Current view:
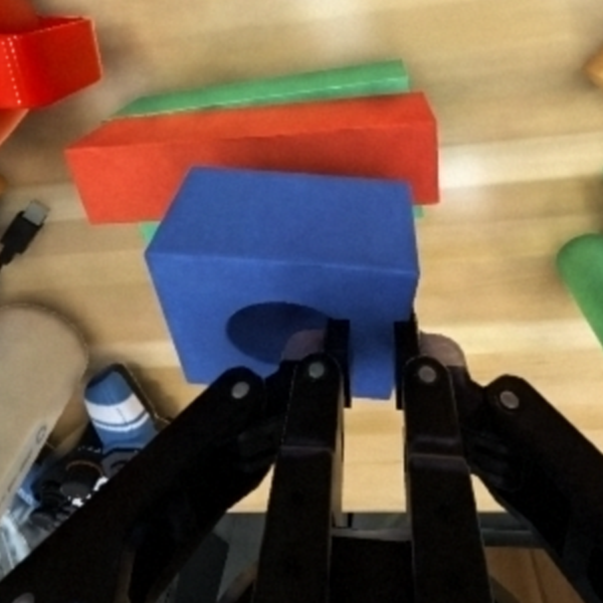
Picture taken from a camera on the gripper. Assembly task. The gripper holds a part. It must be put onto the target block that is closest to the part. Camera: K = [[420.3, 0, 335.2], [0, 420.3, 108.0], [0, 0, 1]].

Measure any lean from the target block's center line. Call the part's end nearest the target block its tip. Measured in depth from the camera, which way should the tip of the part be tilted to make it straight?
Away from the camera
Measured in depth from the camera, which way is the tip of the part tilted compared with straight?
Toward the camera
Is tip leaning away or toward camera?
toward
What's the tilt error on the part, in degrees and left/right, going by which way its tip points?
4° left
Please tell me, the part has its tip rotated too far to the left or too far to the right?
Too far to the left.
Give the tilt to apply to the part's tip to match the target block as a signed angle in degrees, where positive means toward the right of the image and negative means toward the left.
+4°
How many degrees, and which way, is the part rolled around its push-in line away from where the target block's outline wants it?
10° clockwise.
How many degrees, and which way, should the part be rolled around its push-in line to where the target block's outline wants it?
10° counterclockwise.
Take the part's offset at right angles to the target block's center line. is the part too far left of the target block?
no
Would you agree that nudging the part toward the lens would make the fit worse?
No
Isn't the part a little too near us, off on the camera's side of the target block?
No
